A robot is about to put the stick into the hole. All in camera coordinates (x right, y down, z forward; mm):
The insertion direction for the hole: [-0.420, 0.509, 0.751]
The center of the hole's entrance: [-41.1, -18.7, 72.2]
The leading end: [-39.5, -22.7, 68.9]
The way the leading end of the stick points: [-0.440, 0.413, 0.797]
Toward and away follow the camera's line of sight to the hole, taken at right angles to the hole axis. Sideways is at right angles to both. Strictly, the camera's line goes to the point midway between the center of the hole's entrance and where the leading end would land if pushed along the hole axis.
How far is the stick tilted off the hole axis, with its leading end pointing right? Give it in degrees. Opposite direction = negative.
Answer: 0

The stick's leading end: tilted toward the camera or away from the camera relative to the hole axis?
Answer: away

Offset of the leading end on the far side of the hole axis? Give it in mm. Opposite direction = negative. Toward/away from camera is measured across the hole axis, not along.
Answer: +1.6

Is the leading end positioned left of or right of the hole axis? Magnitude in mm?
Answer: left, 0.3 mm
